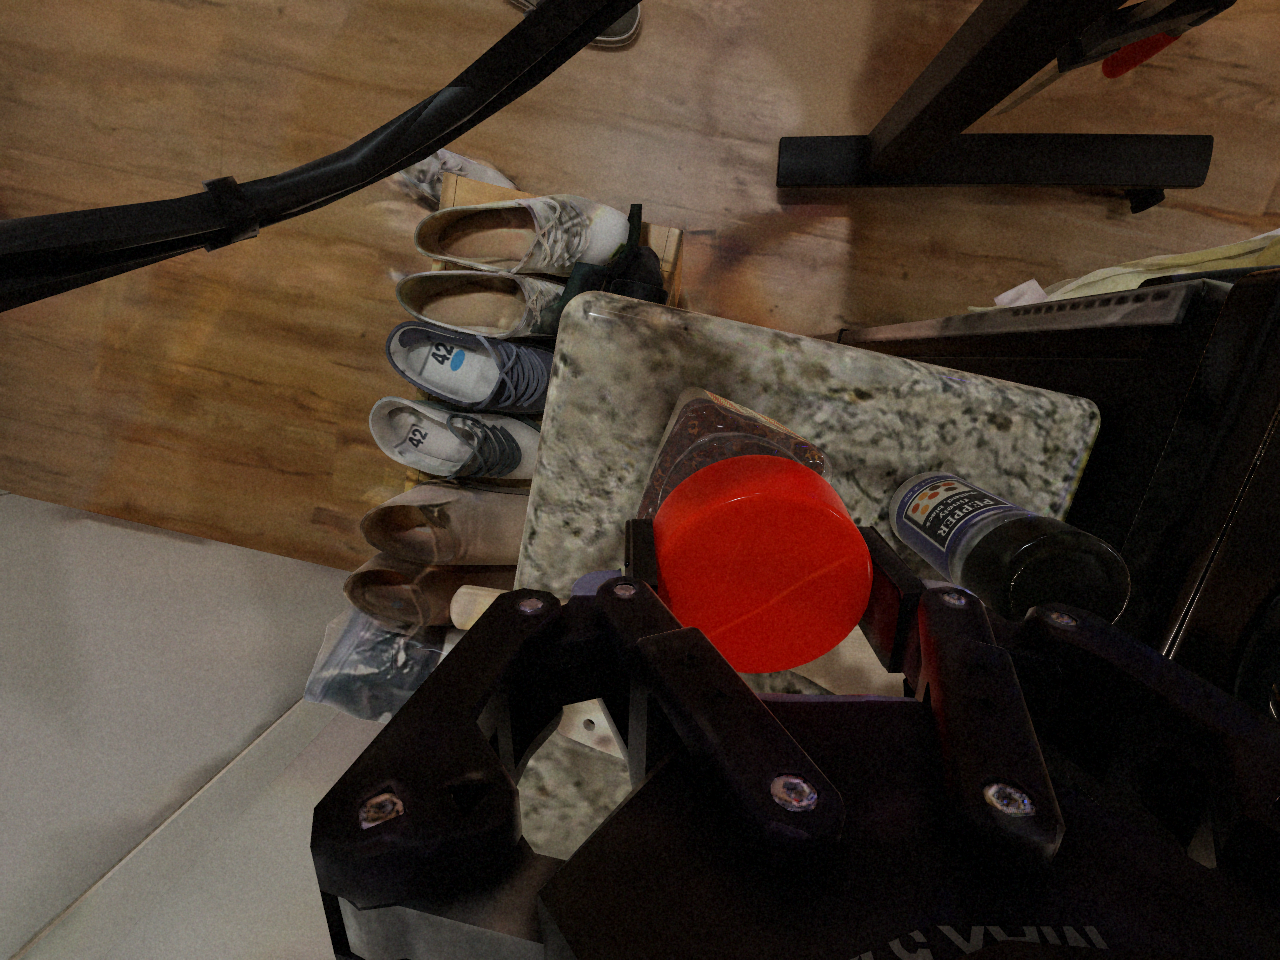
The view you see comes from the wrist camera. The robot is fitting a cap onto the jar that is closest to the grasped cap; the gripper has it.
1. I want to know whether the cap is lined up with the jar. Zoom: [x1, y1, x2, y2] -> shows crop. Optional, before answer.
[630, 340, 990, 700]
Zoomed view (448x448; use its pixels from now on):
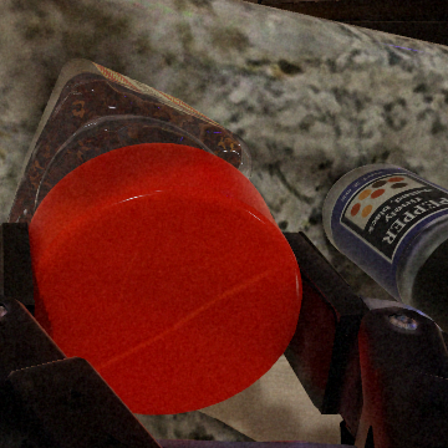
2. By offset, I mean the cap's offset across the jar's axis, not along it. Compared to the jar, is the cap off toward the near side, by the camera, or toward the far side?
Toward the far side, 2.3 mm.
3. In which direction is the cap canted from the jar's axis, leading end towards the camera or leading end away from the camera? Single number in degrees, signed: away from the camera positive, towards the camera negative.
-14
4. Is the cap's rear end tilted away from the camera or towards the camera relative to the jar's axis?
Away
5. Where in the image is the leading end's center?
[146, 255]
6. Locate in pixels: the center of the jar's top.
[139, 235]
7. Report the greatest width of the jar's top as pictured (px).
215 px
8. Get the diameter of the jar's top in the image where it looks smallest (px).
203 px
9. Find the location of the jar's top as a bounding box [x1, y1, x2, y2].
[34, 130, 248, 334]
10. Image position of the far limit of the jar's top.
[171, 331]
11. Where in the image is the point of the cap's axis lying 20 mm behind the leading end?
[161, 308]
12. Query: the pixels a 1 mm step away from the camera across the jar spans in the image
4.1
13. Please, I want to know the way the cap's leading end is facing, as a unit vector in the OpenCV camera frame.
[0.01, -0.43, 0.90]
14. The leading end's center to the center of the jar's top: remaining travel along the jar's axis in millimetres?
8.4 mm
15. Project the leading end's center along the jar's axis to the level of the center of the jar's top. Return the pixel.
[143, 244]
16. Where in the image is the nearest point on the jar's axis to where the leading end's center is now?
[143, 246]
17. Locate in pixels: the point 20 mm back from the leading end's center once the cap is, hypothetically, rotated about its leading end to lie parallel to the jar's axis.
[157, 287]
